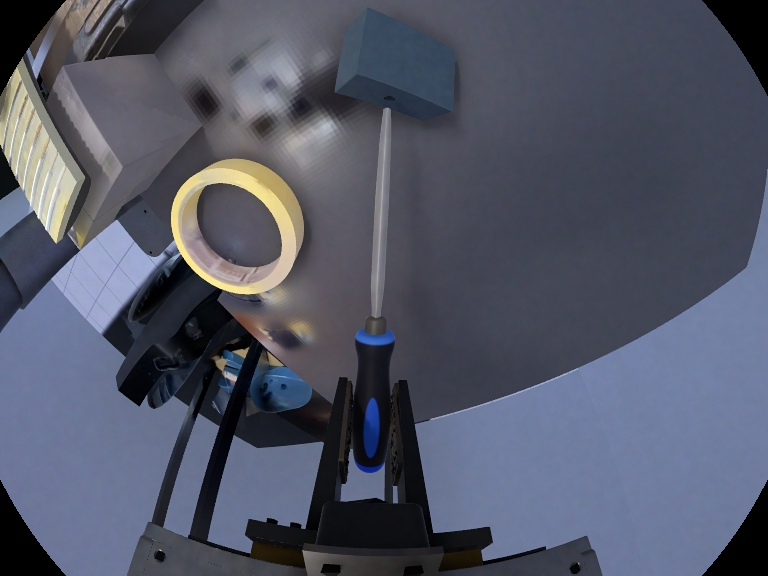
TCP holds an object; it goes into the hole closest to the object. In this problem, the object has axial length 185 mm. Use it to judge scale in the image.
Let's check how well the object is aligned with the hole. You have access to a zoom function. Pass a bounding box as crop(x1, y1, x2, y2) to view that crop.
crop(320, 40, 450, 170)
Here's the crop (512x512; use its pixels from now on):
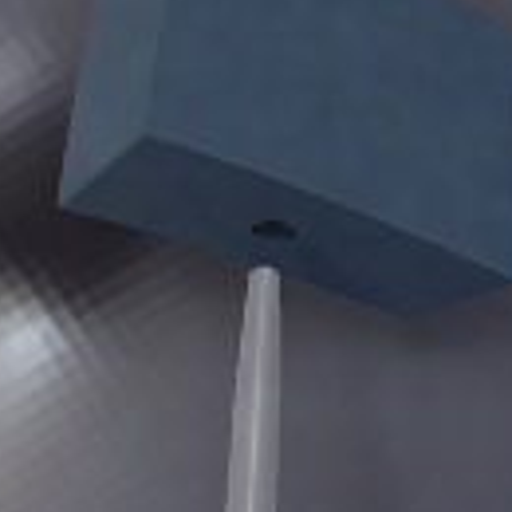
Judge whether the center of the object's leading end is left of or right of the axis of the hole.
left
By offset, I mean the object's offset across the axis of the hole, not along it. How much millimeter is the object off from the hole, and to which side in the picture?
0.9 mm to the left
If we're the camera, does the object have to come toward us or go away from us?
away from us
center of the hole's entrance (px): (276,231)
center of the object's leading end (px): (263,272)
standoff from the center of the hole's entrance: 8.6 mm
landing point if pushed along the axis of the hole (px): (270,207)
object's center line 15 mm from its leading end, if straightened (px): (251,391)
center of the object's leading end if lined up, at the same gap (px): (269,293)
